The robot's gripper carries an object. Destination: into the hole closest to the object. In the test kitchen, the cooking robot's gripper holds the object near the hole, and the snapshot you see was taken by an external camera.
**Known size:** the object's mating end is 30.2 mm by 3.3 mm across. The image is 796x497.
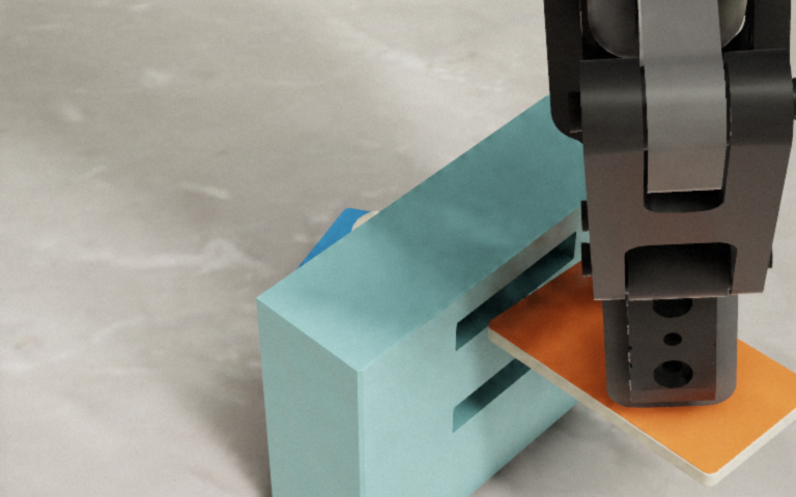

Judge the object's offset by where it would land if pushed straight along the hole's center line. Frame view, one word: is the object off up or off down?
up
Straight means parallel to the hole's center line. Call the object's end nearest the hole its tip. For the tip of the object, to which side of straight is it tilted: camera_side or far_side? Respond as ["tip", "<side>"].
["tip", "far_side"]
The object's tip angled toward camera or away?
away
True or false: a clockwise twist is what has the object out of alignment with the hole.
True
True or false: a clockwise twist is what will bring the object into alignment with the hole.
False
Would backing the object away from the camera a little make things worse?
Yes
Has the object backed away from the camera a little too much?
Yes
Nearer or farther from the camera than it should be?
farther
